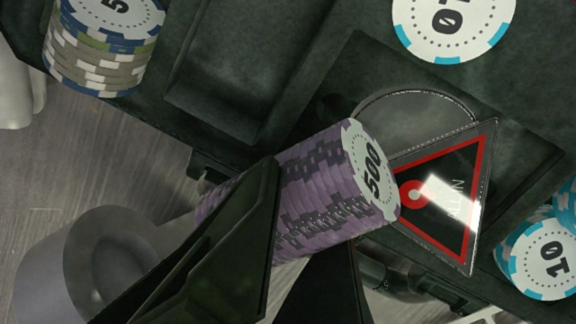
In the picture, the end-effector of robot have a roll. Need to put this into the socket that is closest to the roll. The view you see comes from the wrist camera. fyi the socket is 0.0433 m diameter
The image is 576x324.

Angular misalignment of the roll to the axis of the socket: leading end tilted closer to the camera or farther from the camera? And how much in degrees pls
3° farther
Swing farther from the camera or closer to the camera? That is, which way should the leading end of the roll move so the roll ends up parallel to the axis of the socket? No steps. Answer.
closer
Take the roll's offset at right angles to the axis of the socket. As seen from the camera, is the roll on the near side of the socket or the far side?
near
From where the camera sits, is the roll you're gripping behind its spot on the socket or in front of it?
In front
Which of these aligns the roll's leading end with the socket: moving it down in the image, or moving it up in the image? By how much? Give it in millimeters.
4.9 mm up
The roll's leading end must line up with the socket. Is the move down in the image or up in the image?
up
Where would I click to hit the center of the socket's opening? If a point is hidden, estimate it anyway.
(129, 272)
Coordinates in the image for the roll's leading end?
(229, 234)
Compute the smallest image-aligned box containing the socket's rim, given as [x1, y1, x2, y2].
[90, 229, 164, 318]
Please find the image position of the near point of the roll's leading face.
(201, 249)
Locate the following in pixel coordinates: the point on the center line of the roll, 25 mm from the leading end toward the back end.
(277, 211)
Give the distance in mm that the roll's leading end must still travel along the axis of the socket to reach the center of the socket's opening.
64.6 mm
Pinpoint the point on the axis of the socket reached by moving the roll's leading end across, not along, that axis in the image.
(233, 218)
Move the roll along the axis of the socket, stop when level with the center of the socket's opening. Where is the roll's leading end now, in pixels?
(123, 287)
